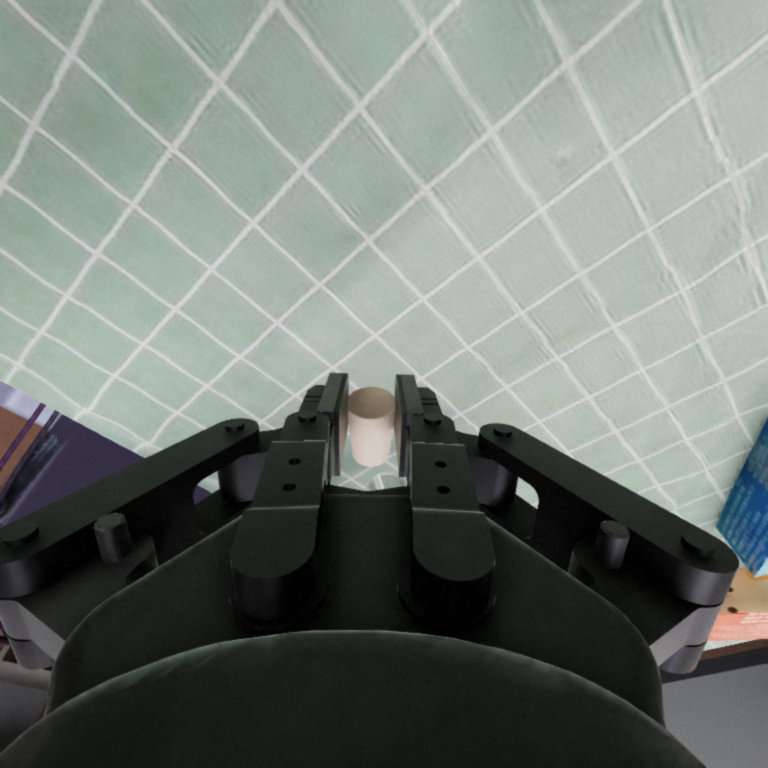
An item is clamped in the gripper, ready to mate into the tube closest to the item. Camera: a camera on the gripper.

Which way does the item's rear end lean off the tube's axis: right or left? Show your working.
Leading end at [370, 453]
20 mm back along its center line: [371, 417]
If it were straight, that would be at [361, 420]
The difference has a component of 10.5 px right
At about 2.61 px/mm, that's 10.5 / 2.61 = 4.0 mm
Its rear end leans asin(4.0 / 20) = 12° that way, so its leading end points left
Final answer: right
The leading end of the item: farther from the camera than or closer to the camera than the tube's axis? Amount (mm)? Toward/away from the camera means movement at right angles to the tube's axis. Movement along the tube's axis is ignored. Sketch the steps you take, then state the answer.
Leading end at [370, 453], tube at [386, 489]
Gap along the axis ≈ 25.9 mm
Pushed straight in, it lands at [381, 489]
Its miss has a component of 1.2 px farther from the camera
Scale that way ≈ 1.84 px/mm
Offset = 1.2 / 1.84 = 0.7 mm
Final answer: 0.7 mm farther
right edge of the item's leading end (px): [389, 450]
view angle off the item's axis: 43 degrees
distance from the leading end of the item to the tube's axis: 2.2 mm
